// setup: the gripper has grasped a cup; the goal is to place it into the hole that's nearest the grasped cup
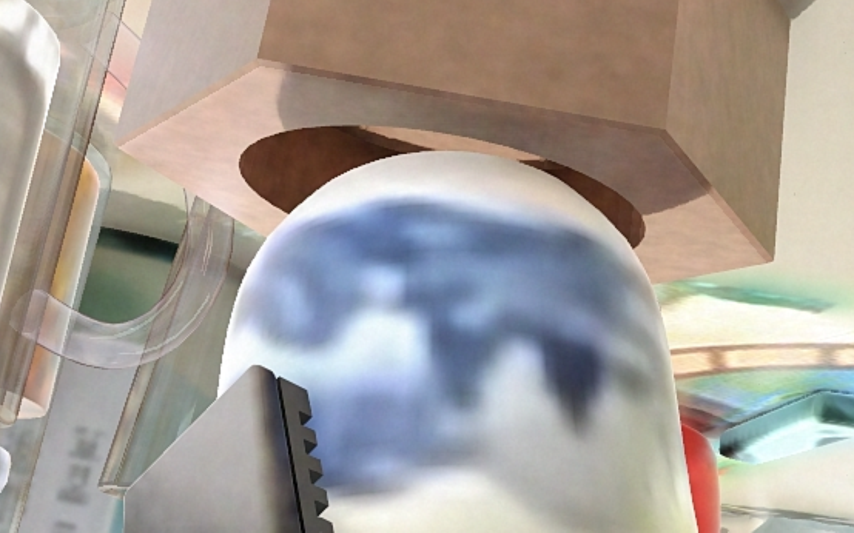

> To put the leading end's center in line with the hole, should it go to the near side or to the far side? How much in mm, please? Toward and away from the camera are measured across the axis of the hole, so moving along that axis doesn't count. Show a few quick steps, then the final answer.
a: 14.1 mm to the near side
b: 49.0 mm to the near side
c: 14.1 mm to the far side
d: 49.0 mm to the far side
Leading end at (445, 231), hole at (439, 205)
Gap along the axis ≈ 8.1 mm
Pushed straight in, it lands at (454, 177)
Its miss has a component of 29.8 px to the near side
Scale that way ≈ 2.11 px/mm
Offset = 29.8 / 2.11 = 14.1 mm
Answer: c
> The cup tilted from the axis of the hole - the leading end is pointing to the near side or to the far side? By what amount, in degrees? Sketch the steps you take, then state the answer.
If it were straight, the cup would be seen about 73° from end-on
It's seen about 57° from end-on
Its rear end leans 73 - 57 = 16° to the near side, so its leading end points to the far side
Answer: 16° to the far side
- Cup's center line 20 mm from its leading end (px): (445, 359)
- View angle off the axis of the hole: 73°
